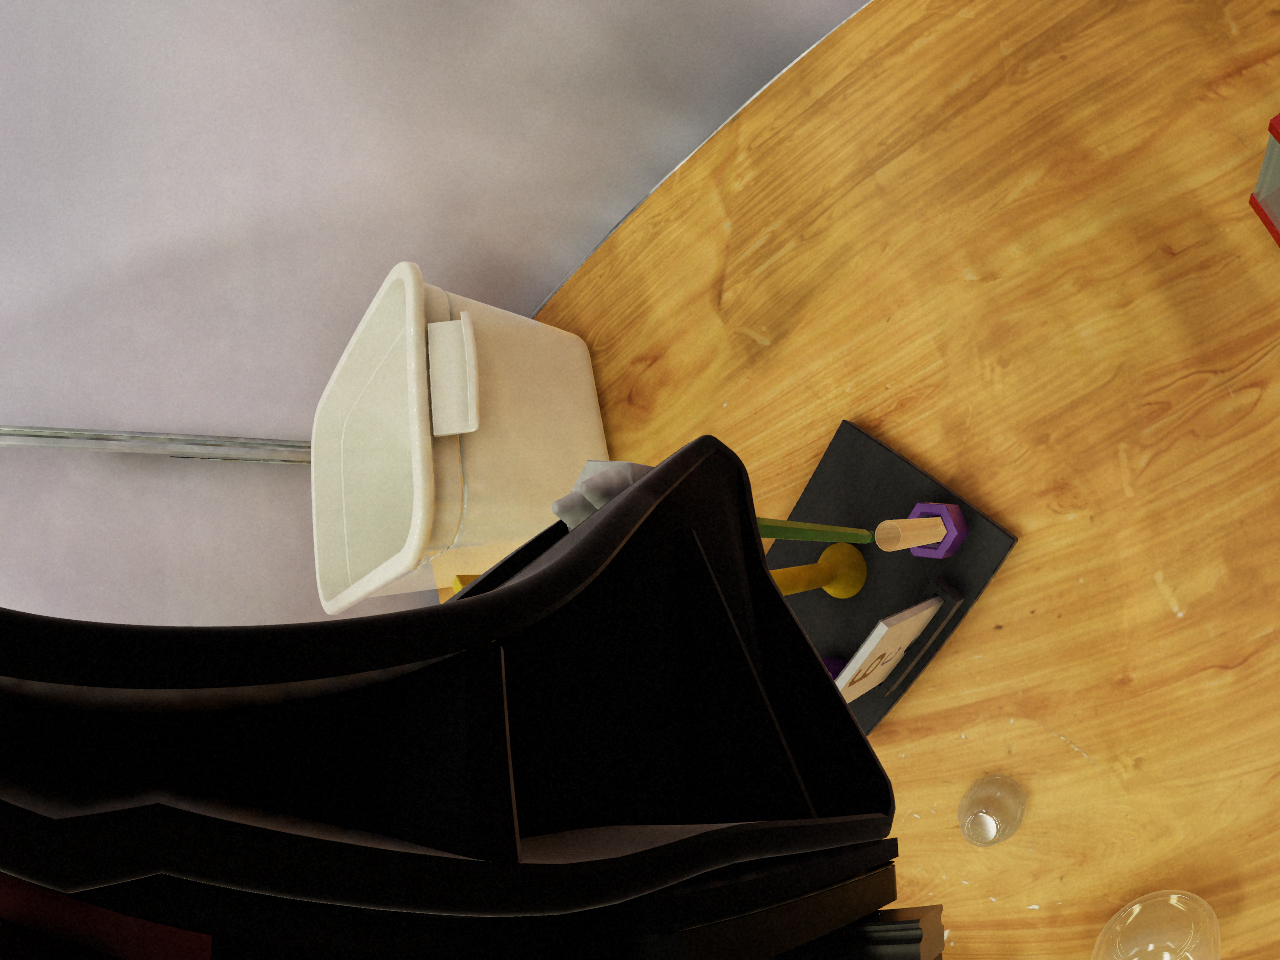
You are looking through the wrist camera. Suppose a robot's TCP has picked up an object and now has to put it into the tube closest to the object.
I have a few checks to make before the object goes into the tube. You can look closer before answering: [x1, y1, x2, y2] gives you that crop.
[810, 490, 920, 600]
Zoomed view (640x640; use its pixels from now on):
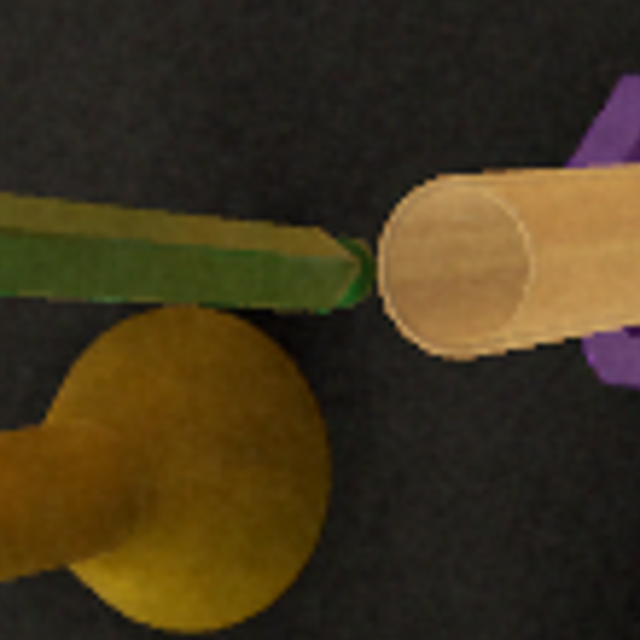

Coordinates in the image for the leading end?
[353, 272]

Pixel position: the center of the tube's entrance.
[457, 266]

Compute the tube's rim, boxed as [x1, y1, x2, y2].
[389, 189, 527, 343]

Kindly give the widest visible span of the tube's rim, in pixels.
154

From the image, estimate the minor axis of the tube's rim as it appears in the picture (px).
137

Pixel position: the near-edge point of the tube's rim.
[527, 258]

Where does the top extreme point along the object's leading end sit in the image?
[351, 240]

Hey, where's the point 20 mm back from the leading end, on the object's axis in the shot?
[244, 264]

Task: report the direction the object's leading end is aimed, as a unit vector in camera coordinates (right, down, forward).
[0.67, 0.11, 0.73]

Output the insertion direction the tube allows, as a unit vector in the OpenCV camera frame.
[0.73, 0.04, 0.69]

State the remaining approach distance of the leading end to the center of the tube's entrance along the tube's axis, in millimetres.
14.5 mm

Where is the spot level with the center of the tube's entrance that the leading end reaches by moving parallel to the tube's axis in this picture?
[436, 263]

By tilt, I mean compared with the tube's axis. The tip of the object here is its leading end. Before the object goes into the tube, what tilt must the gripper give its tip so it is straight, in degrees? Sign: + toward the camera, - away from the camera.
+5°

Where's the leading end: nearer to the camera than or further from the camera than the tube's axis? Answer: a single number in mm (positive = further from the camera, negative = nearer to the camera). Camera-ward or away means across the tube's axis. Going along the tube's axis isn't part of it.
1.6

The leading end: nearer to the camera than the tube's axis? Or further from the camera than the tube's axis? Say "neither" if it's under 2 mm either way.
neither

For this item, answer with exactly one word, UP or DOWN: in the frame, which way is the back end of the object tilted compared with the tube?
UP

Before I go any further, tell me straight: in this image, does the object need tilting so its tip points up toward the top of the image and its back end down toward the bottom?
Yes
